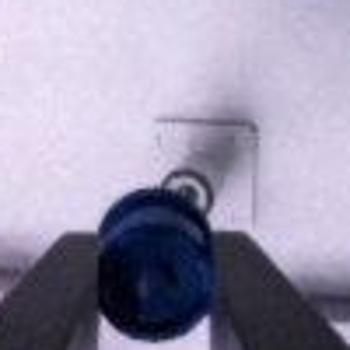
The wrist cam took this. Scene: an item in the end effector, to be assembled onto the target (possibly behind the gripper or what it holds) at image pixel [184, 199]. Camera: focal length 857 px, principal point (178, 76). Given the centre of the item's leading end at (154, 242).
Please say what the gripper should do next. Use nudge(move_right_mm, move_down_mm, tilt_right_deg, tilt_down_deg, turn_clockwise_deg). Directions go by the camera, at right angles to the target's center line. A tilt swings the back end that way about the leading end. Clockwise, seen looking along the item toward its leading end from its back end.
nudge(0.1, -0.5, -12, 0, 0)
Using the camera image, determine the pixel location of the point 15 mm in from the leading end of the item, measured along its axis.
(154, 285)
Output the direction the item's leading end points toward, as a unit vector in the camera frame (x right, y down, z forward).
[-0.03, -0.11, 0.99]
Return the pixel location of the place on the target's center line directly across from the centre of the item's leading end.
(155, 239)
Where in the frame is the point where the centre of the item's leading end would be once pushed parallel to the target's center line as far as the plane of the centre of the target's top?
(183, 202)
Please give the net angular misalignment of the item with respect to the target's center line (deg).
12
